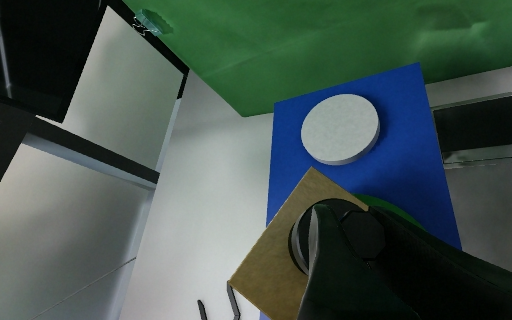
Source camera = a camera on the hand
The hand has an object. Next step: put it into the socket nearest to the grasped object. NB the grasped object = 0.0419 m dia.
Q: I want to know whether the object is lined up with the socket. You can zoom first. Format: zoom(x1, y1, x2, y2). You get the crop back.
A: zoom(250, 160, 410, 320)
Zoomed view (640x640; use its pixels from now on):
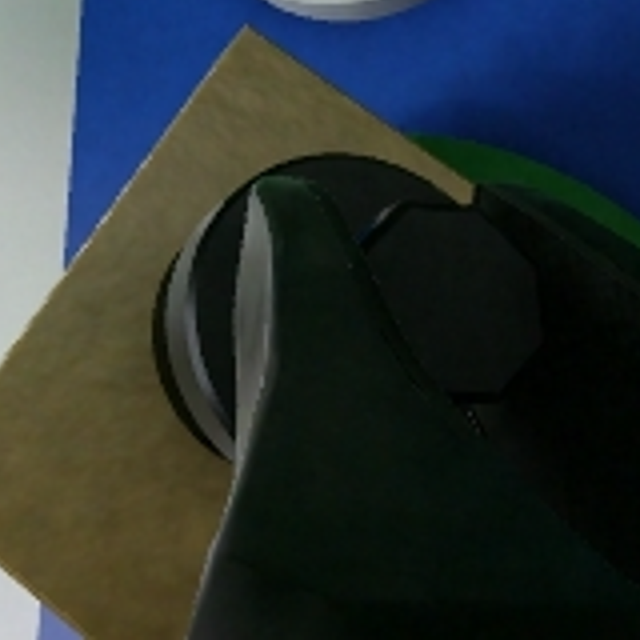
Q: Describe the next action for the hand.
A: Move the object 0.43 cm away from the camera. Then push it straight in.
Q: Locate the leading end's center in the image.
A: (318, 330)
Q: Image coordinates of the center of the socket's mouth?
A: (279, 338)
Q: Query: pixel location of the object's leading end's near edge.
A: (166, 349)
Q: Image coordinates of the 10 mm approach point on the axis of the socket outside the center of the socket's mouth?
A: (298, 335)
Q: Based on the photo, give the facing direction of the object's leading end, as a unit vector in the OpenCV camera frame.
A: [-0.04, 0.37, 0.93]
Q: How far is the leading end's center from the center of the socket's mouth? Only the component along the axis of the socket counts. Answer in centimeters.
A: 3.27 cm
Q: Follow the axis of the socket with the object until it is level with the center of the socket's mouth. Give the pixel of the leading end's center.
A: (253, 338)
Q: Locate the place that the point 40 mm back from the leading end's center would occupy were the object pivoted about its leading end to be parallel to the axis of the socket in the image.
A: (448, 313)
